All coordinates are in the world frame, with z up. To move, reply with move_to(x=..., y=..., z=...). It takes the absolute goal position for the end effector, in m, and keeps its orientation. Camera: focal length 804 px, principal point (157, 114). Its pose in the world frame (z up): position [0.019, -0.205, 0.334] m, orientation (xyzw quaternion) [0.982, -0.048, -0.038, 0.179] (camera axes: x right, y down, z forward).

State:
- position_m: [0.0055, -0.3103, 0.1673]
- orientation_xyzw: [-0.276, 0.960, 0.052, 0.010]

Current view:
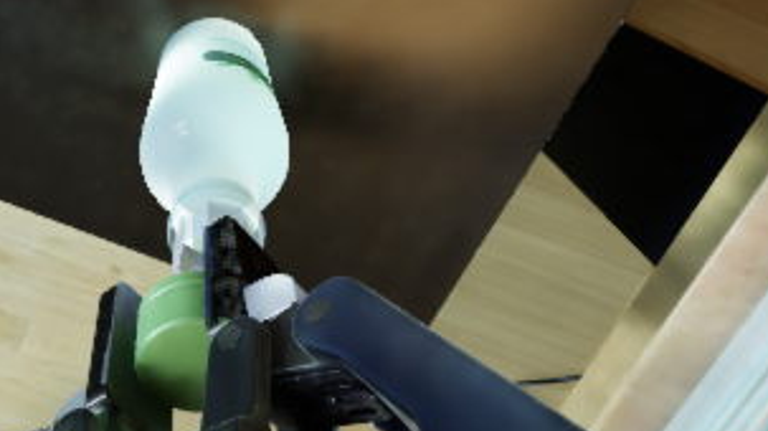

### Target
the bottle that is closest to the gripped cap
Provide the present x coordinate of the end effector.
0.0055
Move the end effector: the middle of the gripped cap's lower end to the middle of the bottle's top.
move_to(x=0.0104, y=-0.3054, z=0.1516)
